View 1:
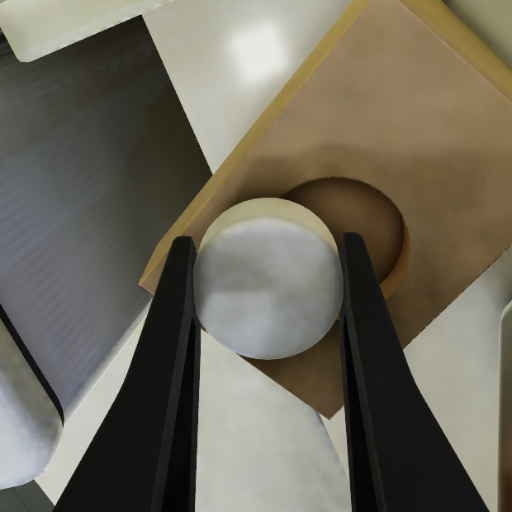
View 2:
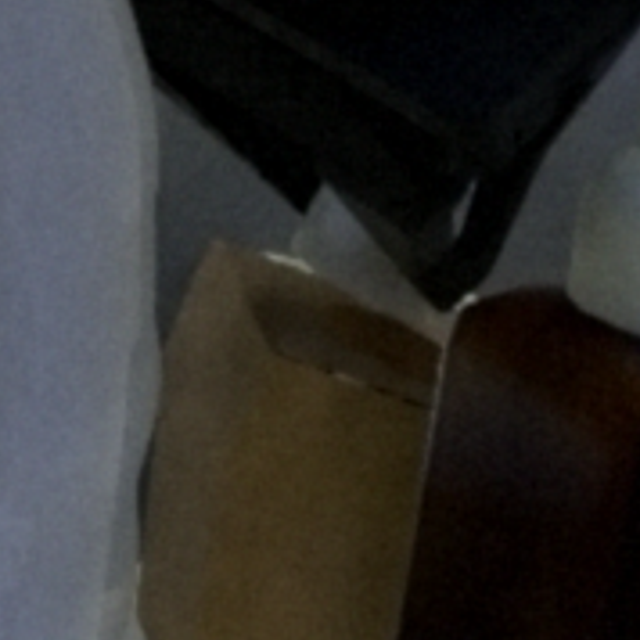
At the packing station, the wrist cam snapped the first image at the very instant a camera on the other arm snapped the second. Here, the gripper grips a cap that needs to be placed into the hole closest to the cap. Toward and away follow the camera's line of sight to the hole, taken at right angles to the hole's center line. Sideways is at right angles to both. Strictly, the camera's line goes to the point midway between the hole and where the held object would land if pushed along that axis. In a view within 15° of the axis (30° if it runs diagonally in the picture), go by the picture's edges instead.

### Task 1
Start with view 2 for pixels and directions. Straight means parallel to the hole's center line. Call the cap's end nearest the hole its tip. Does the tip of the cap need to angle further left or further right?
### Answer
Further right
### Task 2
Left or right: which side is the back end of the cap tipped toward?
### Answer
Right
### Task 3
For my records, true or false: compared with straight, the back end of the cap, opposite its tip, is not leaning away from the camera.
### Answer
False
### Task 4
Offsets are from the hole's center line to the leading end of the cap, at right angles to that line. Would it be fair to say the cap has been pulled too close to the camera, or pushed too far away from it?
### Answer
pushed
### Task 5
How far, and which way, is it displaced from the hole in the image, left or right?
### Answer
12.8 mm left
